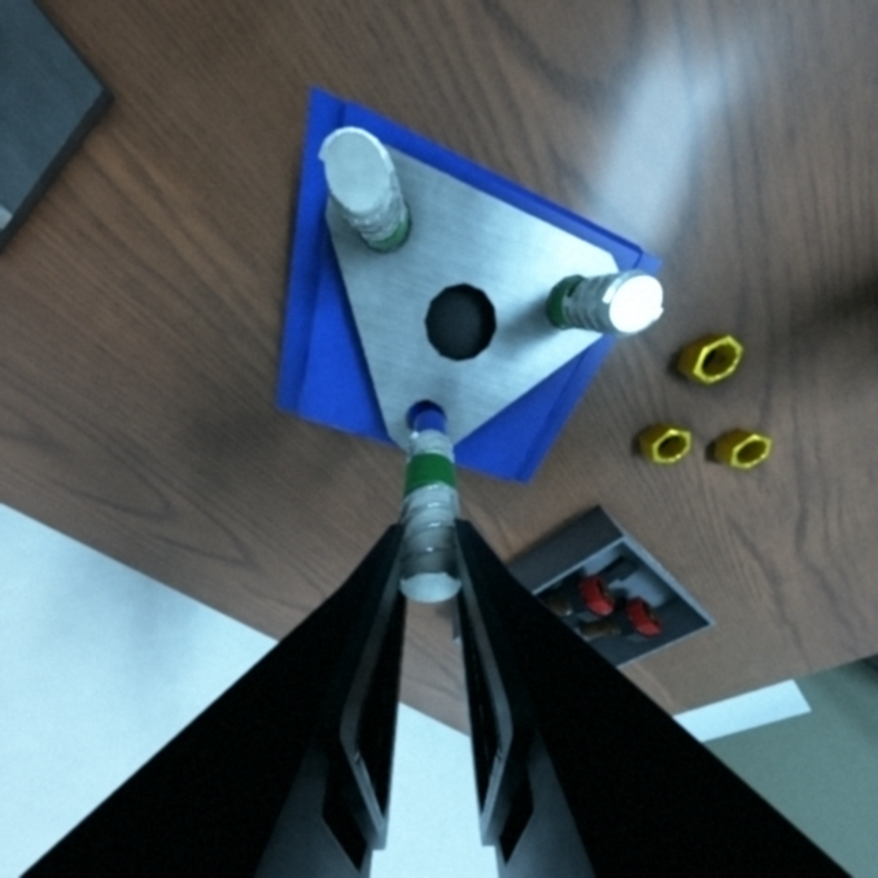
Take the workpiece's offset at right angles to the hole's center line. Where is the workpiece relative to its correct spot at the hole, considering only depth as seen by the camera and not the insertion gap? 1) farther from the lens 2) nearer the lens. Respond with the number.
2
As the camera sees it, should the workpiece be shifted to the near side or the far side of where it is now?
the far side
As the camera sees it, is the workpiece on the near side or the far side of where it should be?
the near side
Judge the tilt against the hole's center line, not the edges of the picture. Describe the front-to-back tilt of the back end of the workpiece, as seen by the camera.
Leaning away from the camera
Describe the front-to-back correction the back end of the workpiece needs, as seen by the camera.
Leaning toward the camera
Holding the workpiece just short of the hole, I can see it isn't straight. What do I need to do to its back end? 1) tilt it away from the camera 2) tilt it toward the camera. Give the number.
2
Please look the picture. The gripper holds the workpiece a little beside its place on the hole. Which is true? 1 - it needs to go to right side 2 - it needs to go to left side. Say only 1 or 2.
2
